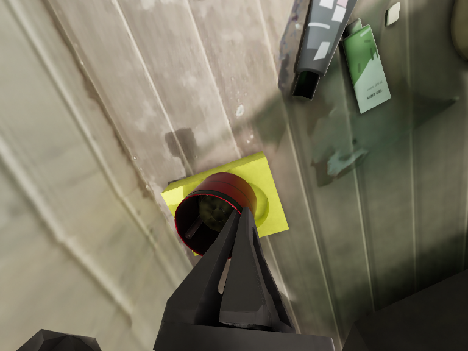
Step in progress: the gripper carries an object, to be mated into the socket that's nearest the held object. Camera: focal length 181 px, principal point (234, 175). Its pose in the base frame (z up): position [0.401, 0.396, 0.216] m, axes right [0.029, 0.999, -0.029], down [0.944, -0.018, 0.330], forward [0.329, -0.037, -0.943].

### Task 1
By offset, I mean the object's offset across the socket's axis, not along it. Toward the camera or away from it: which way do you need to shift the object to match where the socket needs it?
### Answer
Away

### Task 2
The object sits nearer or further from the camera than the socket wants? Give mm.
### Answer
Nearer, 14.0 mm.

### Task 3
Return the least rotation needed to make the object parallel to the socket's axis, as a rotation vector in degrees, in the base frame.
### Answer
[-13, -1, 0]

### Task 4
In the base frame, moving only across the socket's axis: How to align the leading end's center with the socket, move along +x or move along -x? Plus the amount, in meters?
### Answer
0.0152 m +x

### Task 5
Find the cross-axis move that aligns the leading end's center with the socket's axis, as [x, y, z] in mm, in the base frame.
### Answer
[15.2, 13.4, 0.0]

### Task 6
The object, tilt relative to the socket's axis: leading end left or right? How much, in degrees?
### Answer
12.6° right

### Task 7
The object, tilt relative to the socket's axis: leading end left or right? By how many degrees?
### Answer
12.6° right

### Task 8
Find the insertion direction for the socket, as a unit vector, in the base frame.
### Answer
[0.00, 0.00, -1.00]
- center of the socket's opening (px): (239, 208)
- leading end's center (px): (226, 200)
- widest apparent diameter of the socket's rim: 59 px
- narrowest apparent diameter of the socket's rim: 52 px
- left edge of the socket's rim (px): (210, 206)
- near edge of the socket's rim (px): (241, 181)
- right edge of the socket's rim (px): (268, 210)
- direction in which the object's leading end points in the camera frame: [0.25, -0.34, 0.91]
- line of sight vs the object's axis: 32.9°
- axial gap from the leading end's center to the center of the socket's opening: 0.0094 m
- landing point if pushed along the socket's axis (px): (227, 196)
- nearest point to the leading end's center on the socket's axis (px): (239, 212)
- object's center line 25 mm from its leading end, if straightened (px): (225, 212)
